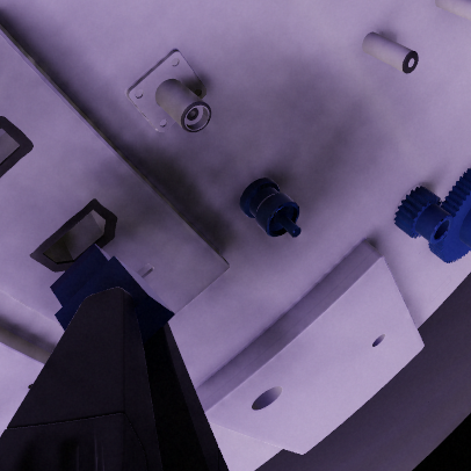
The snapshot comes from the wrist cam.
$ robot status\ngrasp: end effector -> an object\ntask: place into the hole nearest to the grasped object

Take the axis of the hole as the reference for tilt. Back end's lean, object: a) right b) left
a
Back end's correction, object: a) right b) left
b
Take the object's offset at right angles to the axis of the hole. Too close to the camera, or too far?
Too far.
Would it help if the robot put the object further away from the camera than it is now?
No
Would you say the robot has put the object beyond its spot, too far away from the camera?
Yes
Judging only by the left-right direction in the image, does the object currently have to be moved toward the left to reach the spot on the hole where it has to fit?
No
